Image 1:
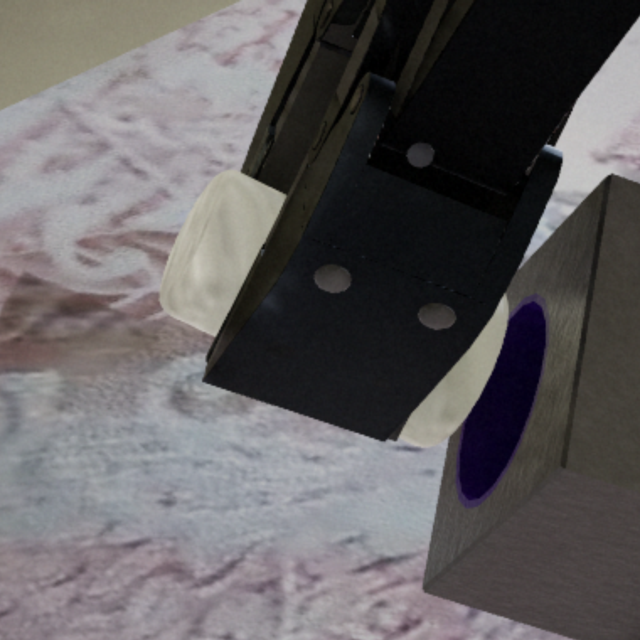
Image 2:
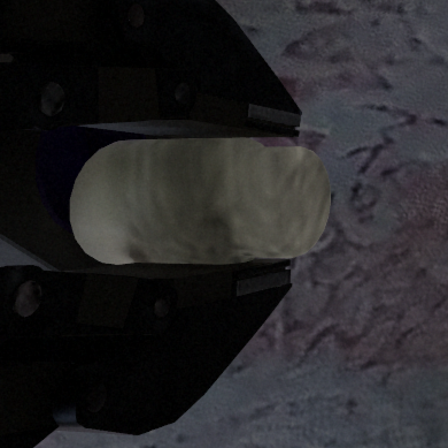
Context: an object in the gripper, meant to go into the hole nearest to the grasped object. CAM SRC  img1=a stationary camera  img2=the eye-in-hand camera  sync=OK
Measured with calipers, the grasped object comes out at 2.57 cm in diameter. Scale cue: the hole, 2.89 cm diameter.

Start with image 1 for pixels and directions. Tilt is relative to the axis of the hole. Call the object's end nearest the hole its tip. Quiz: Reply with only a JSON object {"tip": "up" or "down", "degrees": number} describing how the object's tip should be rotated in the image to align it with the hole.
{"tip": "up", "degrees": 6}
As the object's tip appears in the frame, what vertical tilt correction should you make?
Tip tilted up
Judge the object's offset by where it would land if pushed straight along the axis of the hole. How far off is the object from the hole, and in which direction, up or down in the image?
2.7 mm up
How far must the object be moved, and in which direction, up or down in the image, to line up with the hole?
2.7 mm down
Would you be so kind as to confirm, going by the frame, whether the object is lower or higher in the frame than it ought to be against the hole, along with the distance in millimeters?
Higher, 2.7 mm
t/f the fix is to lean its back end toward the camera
false
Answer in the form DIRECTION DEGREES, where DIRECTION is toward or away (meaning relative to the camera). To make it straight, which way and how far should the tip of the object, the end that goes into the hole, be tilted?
toward 2
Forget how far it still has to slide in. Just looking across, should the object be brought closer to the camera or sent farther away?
closer
